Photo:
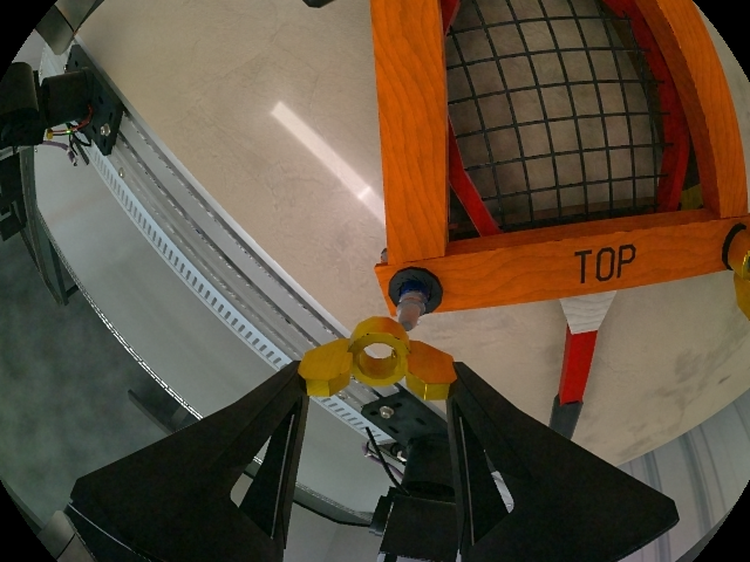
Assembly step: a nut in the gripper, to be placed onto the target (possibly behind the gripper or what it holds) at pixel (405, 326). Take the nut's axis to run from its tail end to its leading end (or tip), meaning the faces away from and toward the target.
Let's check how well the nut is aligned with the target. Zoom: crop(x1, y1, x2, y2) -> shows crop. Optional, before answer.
crop(300, 270, 440, 410)
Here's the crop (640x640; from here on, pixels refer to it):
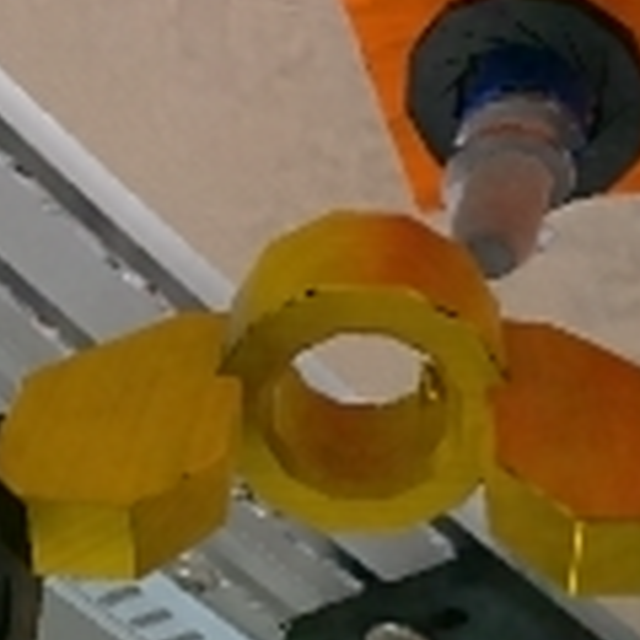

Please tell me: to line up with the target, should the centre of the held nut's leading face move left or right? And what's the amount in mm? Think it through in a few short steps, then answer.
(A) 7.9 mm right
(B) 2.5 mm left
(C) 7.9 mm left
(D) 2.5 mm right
Leading end at [365, 329], target at [486, 259]
Gap along the axis ≈ 10.5 mm
Pushed straight on, it lands at [395, 250]
Its miss has a component of 89.3 px left
Scale that way ≈ 11.25 px/mm
Offset = 89.3 / 11.25 = 7.9 mm
Answer: A

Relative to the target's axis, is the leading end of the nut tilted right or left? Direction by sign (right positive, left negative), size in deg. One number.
-9

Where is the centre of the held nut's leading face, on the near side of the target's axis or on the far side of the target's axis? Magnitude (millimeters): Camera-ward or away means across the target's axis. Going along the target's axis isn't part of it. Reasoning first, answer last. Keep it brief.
Leading end at [365, 329], target at [486, 259]
Gap along the axis ≈ 10.5 mm
Pushed straight on, it lands at [395, 250]
Its miss has a component of 19.7 px to the far side
Scale that way ≈ 8.34 px/mm
Offset = 19.7 / 8.34 = 2.4 mm
Answer: far side, 2.4 mm

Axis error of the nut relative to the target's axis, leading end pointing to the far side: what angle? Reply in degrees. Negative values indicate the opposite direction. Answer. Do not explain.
18

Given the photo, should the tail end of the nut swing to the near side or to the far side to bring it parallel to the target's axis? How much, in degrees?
far side, 18 deg
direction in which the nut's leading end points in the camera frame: [0.04, -0.28, 0.96]
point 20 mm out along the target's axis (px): [438, 423]
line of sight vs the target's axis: 42 deg
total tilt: 21 deg
